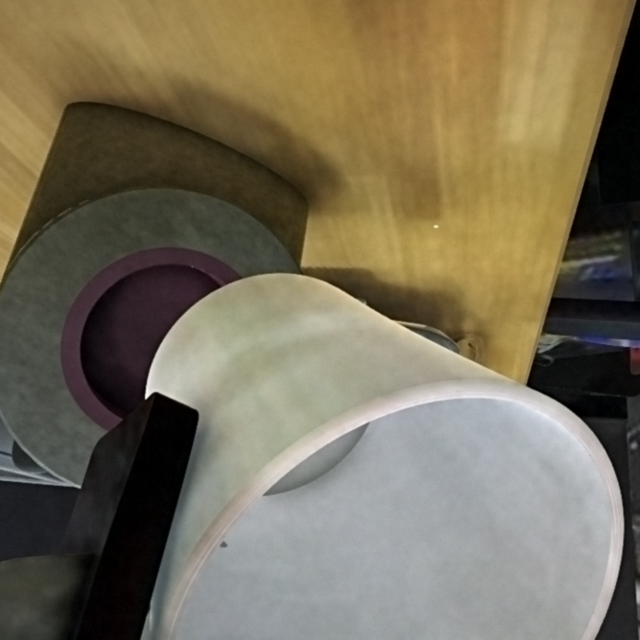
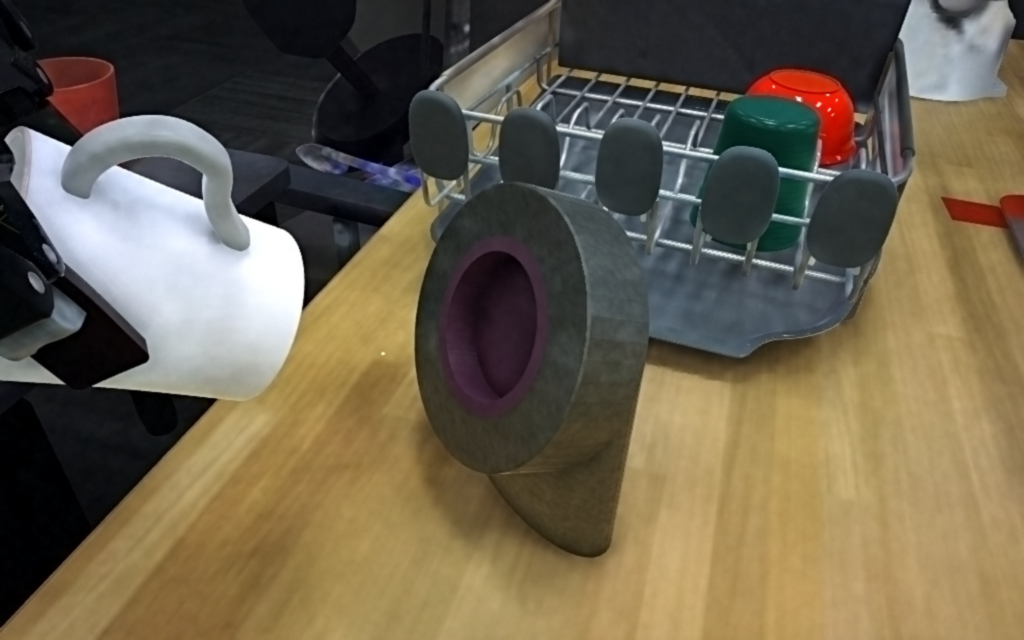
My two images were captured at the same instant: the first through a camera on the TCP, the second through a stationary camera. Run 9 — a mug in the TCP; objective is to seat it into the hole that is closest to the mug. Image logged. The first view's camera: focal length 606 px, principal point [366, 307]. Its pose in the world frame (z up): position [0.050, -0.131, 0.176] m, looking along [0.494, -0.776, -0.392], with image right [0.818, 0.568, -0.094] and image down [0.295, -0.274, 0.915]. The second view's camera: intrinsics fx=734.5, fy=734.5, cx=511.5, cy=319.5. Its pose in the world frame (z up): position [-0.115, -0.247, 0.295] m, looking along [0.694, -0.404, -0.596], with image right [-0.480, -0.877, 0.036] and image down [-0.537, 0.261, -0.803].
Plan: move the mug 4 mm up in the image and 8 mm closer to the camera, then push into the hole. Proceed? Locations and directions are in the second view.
Not yet. Tilt the mug's tail end 7° down in the image and 7° farther from the camera, pivoting on its leading end. Then make that move, and guide it straight in.
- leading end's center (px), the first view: [273, 390]
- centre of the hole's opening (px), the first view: [171, 346]
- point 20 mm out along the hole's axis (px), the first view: [182, 356]
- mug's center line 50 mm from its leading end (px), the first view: [338, 493]
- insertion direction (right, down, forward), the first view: [-0.48, -0.12, 0.87]
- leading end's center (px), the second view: [257, 313]
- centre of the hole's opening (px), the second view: [488, 325]
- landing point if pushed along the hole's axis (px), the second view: [476, 334]
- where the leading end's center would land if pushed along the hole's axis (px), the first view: [189, 332]
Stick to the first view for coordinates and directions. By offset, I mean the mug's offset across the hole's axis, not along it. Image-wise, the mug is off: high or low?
High
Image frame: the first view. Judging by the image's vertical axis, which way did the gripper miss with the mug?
Up
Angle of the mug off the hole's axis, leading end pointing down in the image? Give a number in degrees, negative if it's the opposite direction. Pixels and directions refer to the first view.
-8
